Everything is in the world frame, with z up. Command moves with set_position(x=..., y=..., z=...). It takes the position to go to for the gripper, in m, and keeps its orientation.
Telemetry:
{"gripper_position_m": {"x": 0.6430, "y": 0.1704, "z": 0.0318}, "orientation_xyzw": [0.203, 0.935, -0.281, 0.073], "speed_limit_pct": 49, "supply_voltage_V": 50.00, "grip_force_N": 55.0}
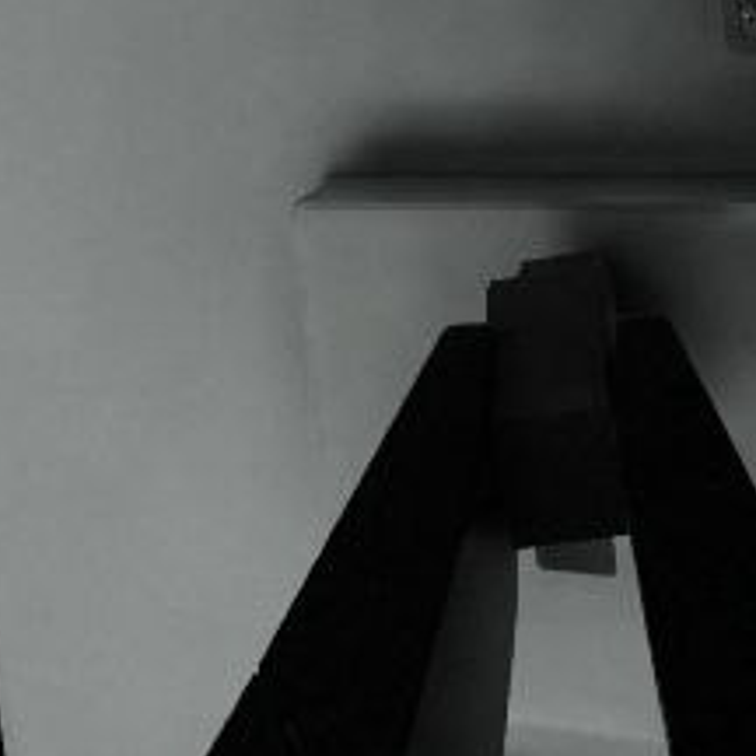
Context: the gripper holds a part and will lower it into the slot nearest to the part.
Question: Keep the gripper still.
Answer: set_position(x=0.6430, y=0.1704, z=0.0318)

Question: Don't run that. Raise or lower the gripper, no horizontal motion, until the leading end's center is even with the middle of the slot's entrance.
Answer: set_position(x=0.6430, y=0.1704, z=0.0288)
